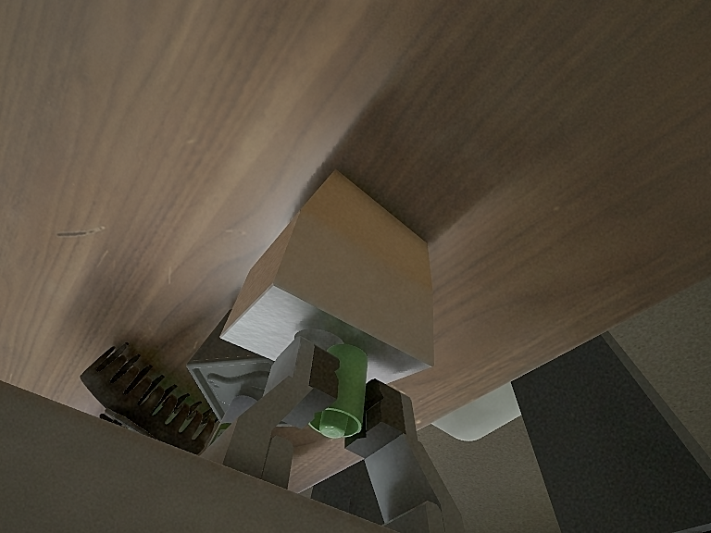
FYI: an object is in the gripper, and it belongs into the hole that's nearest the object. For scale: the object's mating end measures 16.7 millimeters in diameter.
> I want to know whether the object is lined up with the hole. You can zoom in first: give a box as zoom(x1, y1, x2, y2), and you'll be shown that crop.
zoom(280, 270, 450, 440)
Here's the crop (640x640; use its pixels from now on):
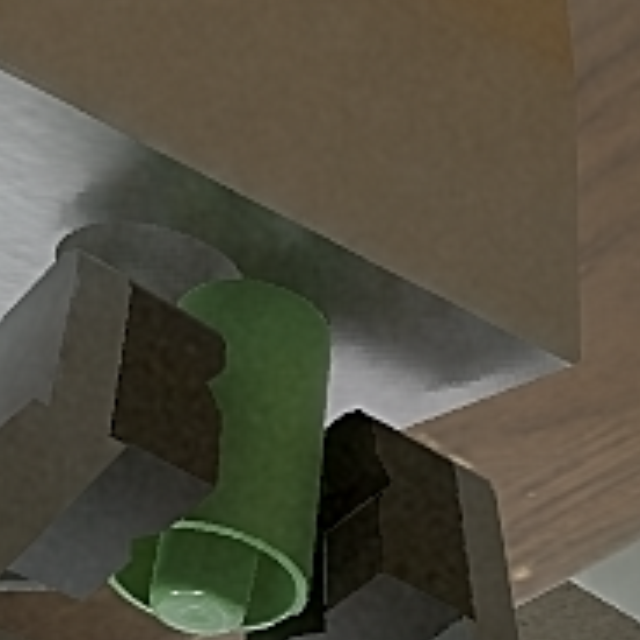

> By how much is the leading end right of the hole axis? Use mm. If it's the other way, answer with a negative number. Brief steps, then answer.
Leading end at (252, 330), hole at (149, 273)
Gap along the axis ≈ 2.7 mm
Pushed straight in, it lands at (256, 305)
Its miss has a component of 111.3 px right
Scale that way ≈ 10.44 px/mm
Offset = 111.3 / 10.44 = 10.7 mm
=> 10.7

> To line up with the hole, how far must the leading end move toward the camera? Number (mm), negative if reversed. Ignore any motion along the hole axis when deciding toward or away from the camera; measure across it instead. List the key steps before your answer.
Leading end at (252, 330), hole at (149, 273)
Gap along the axis ≈ 2.7 mm
Pushed straight in, it lands at (256, 305)
Its miss has a component of 10.7 px away from the camera
Scale that way ≈ 4.93 px/mm
Offset = 10.7 / 4.93 = 2.2 mm
=> 2.2

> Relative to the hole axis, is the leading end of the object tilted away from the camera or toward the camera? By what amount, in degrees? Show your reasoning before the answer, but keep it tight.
If it were straight, the object would be seen about 64° from end-on
It's seen about 54° from end-on
Its tail end leans 64 - 54 = 10° toward the camera, so its leading end points away from the camera
=> 10° away
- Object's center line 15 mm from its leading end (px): (223, 474)
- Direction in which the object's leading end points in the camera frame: [0.14, -0.61, 0.78]
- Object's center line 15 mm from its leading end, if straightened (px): (225, 489)
